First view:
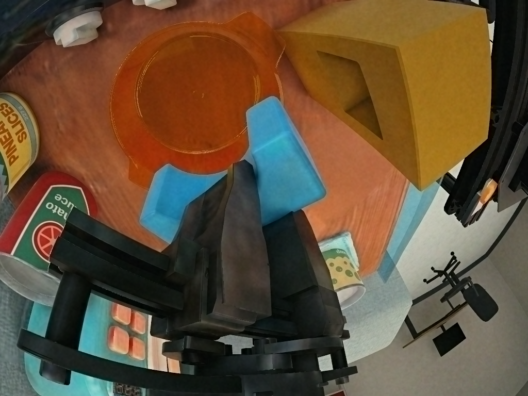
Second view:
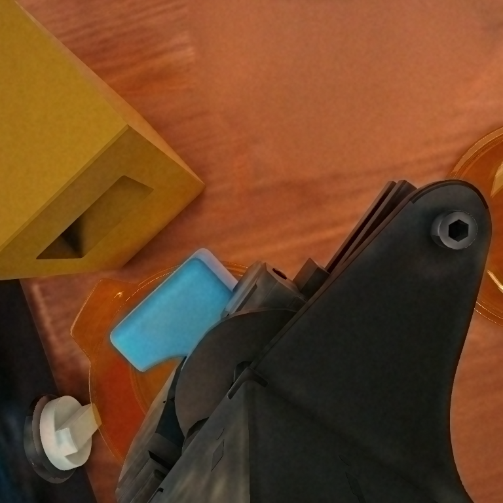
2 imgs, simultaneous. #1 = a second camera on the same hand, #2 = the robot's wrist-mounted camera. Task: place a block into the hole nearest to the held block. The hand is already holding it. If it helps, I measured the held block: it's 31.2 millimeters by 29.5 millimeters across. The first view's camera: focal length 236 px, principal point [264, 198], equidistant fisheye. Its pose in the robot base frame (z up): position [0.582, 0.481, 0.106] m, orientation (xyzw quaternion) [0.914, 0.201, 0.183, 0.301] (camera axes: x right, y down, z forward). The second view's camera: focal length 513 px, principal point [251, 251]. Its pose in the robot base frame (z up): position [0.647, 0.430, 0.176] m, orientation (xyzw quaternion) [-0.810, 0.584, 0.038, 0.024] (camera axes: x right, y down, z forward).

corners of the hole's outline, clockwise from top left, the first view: [315, 50], [358, 62], [383, 141], [344, 111]
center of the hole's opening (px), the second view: [100, 221]
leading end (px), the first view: [302, 142]
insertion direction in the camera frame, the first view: [0.83, -0.52, -0.20]
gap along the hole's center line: 27.6 mm
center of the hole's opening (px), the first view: [349, 91]
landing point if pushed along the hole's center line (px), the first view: [364, 103]
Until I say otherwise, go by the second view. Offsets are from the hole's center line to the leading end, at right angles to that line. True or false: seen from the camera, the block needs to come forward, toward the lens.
False
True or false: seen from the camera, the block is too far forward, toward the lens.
True
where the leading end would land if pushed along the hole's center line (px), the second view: [93, 213]
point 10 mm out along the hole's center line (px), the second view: [122, 245]
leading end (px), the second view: [159, 286]
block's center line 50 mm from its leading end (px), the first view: [193, 202]
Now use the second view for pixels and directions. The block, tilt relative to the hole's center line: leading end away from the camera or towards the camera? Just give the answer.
towards
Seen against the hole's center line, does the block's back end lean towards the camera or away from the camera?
away
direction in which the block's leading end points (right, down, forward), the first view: [0.85, -0.43, -0.30]
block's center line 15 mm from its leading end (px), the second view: [196, 325]
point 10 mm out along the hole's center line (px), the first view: [329, 104]
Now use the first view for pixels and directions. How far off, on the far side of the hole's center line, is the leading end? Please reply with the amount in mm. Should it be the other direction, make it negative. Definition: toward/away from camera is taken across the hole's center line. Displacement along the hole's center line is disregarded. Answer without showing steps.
-6.6
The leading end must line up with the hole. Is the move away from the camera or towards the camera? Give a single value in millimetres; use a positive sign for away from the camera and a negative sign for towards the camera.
6.6
